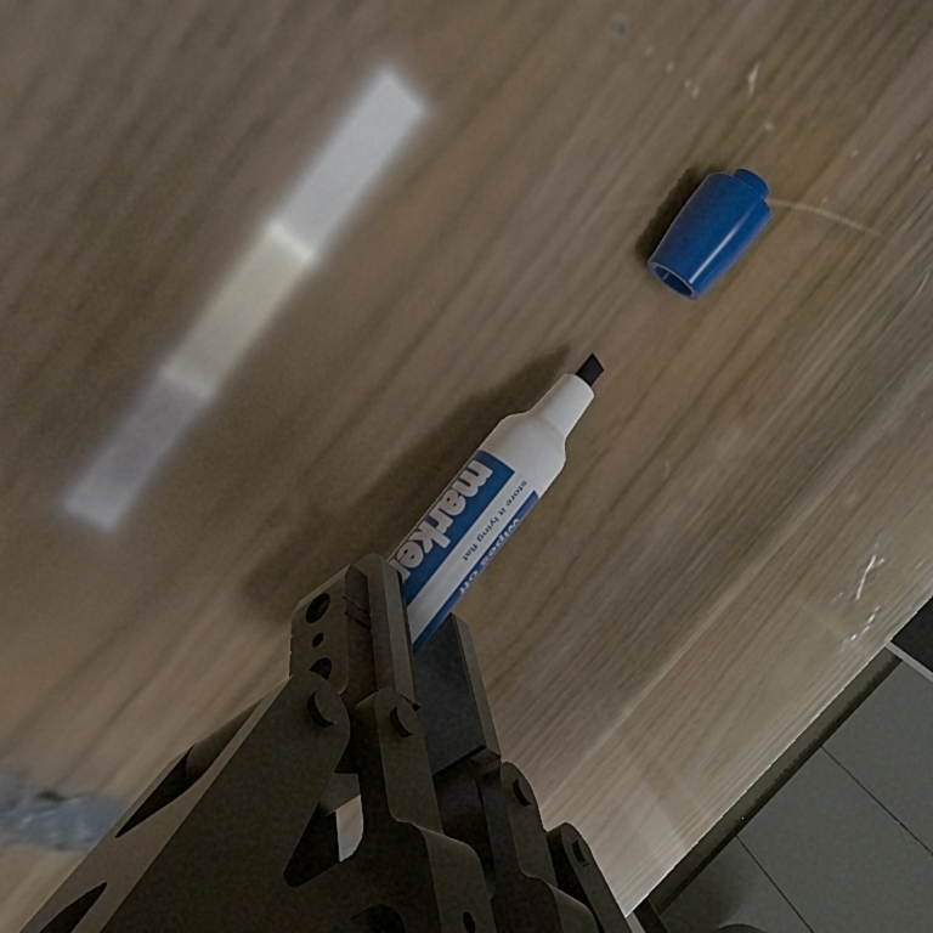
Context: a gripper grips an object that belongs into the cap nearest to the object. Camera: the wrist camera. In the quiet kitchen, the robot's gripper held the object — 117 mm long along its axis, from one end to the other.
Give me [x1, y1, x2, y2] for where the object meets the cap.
[510, 210, 770, 470]
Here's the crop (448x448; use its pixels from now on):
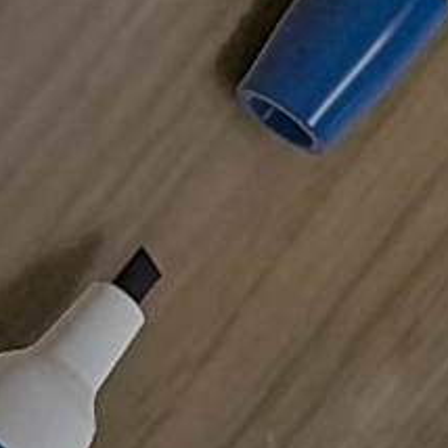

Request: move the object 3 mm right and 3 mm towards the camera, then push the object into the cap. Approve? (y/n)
No. That move goes the wrong way. Tilt the object's tail end 16.5 degrees away from the camera, pivoting on its leading end. Shift the object 3 mm right and 3 mm away from the camera. Then slide it straight in.

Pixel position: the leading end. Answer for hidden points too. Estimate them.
(151, 250)

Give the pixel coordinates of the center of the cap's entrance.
(280, 122)

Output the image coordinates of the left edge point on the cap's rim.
(249, 99)

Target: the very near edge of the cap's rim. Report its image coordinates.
(286, 115)

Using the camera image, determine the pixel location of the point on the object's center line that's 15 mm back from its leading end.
(85, 332)

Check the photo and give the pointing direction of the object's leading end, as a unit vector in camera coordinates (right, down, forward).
[0.62, -0.77, 0.15]

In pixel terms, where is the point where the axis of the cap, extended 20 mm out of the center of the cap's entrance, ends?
(187, 239)

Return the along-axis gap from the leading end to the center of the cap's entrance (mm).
25

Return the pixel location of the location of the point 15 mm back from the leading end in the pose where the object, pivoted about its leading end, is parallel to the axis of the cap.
(83, 336)

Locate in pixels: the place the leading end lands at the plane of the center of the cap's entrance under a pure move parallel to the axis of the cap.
(266, 104)

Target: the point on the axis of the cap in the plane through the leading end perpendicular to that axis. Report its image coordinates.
(166, 265)
